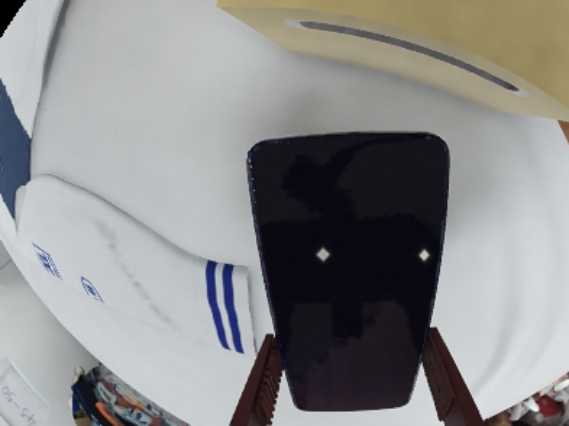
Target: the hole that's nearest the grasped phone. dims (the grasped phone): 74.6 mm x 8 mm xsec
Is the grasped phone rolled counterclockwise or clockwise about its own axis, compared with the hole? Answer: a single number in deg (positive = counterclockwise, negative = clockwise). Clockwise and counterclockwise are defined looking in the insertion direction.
-4
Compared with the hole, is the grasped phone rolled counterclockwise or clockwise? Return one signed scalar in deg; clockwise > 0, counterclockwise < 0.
4
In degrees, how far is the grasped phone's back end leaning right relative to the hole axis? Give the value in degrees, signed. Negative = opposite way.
16
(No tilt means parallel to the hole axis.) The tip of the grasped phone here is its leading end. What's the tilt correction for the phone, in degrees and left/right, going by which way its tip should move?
16° right
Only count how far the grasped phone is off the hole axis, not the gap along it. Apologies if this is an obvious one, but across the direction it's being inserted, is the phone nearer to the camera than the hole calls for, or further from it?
further
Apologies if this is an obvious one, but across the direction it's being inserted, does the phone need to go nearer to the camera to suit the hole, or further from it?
nearer
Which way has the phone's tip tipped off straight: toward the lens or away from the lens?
Away from the lens, by 5°.
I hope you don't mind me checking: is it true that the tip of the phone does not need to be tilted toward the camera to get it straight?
No
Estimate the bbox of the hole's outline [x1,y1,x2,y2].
[297, 20, 522, 91]
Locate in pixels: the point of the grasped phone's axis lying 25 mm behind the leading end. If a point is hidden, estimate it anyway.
[351, 200]
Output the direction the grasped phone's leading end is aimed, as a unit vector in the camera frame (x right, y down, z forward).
[-0.06, -0.93, -0.35]
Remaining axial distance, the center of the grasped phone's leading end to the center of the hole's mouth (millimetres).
33.4 mm
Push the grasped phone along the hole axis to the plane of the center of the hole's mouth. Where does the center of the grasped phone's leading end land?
[369, 40]
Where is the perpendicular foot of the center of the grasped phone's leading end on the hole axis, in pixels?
[393, 144]
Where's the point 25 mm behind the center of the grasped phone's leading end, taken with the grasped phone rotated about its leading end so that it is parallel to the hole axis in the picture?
[333, 196]
